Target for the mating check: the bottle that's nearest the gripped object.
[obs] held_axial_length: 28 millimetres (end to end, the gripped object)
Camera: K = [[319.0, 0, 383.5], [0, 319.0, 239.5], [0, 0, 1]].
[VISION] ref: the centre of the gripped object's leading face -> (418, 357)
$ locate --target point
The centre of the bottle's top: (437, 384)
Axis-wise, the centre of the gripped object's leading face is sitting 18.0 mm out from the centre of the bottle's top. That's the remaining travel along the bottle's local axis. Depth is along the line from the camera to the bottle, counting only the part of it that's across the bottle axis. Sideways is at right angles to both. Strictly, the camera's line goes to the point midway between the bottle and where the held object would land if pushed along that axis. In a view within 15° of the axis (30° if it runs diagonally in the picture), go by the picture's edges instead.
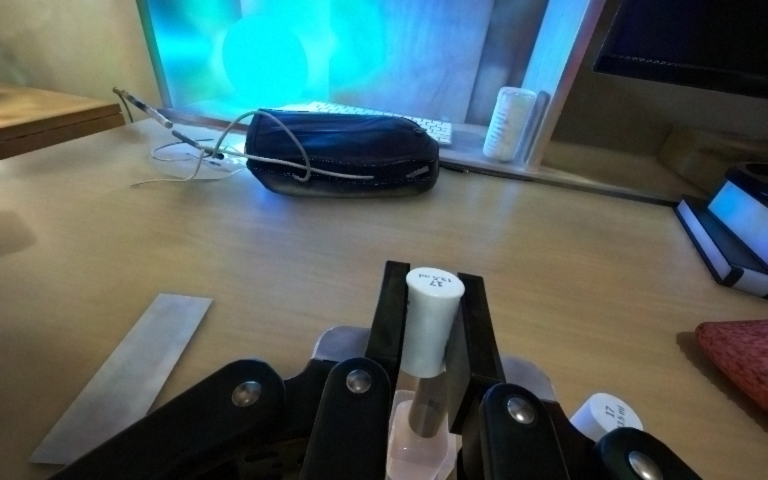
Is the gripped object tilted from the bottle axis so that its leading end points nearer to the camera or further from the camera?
Nearer

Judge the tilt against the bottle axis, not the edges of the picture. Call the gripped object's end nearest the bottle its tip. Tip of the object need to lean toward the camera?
No

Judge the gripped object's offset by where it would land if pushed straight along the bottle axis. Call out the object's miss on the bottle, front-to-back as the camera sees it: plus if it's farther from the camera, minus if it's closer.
-6.1 mm

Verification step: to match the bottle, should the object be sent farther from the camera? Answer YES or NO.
YES

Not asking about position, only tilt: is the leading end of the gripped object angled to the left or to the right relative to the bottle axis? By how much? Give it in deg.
4° right
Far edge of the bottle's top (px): (442, 369)
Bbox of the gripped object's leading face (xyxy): [391, 338, 446, 378]
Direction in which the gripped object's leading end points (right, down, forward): [-0.14, 0.92, 0.36]
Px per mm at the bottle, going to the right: 3.0
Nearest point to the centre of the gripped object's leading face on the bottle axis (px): (449, 353)
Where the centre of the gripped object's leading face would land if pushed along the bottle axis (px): (409, 389)
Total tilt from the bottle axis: 13°
